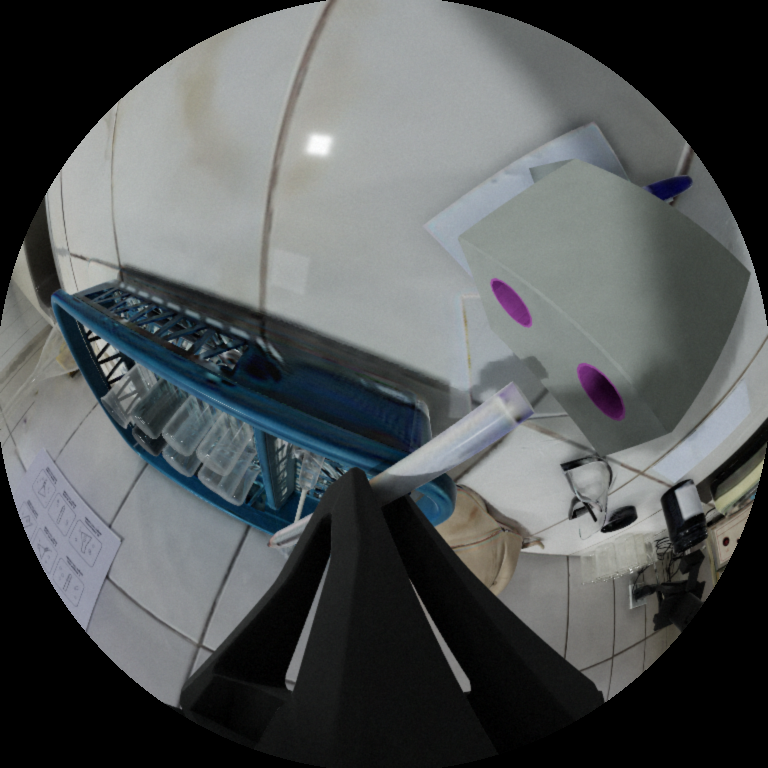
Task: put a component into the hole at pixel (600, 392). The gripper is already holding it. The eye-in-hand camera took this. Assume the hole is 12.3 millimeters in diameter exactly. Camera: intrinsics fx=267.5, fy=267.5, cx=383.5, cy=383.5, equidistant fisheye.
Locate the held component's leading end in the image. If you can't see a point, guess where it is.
[524, 396]
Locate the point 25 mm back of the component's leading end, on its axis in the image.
[431, 460]
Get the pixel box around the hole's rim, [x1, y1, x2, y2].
[578, 365, 622, 418]
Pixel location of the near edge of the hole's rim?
[612, 385]
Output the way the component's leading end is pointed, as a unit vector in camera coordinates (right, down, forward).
[0.66, -0.60, -0.45]
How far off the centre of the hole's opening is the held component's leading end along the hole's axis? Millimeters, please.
12.0 mm
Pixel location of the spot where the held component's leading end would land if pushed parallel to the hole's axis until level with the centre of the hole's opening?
[565, 359]
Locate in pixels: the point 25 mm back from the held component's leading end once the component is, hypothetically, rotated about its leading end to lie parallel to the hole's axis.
[425, 471]
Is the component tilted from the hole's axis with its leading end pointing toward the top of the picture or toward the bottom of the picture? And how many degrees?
4 degrees down
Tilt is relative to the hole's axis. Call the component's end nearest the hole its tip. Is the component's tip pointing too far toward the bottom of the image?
Yes
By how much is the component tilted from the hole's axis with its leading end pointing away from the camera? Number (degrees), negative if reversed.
-14
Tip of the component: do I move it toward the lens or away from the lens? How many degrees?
Away from the lens, 14°
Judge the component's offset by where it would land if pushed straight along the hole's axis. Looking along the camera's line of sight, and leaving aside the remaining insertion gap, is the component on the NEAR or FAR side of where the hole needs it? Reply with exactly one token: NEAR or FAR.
FAR
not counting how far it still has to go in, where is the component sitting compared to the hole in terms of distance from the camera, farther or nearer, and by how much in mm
farther, 3.3 mm
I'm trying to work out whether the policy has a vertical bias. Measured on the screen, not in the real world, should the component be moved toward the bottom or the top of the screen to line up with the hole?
Bottom
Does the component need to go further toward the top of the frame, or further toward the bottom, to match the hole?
Further toward the bottom
